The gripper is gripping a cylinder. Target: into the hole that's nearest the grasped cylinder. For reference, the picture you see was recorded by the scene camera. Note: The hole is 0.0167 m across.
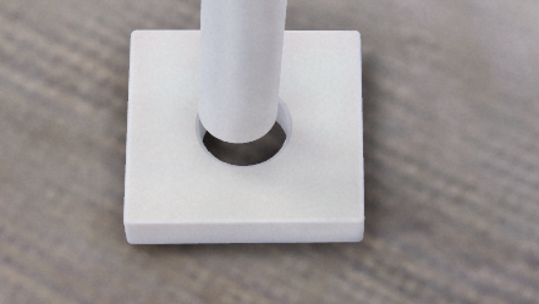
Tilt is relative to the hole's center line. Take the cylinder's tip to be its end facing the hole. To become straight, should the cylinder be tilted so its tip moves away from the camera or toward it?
It should be tilted so its tip moves away from the camera.
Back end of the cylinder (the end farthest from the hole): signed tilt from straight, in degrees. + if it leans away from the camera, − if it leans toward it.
4°
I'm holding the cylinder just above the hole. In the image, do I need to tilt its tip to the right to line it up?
Yes
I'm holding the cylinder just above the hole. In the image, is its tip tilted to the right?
No
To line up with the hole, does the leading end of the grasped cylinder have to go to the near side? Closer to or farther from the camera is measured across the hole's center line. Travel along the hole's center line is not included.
no
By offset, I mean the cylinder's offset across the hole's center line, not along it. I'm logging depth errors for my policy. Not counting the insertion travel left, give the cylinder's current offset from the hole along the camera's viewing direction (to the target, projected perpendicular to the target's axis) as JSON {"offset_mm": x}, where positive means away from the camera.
{"offset_mm": -2}
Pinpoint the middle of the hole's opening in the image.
(243, 125)
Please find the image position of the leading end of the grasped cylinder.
(237, 111)
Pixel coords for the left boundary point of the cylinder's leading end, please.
(198, 112)
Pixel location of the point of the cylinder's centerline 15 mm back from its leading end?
(239, 64)
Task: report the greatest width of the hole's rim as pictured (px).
89
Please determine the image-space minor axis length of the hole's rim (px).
77
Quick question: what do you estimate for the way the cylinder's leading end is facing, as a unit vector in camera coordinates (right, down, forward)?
[-0.08, 0.50, 0.86]
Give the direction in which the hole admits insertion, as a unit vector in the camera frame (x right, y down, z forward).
[-0.04, 0.43, 0.90]
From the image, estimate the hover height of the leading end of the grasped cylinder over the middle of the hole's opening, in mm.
9
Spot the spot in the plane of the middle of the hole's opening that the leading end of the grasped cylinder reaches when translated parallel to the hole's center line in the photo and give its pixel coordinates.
(239, 134)
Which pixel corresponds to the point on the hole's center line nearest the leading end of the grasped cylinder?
(242, 101)
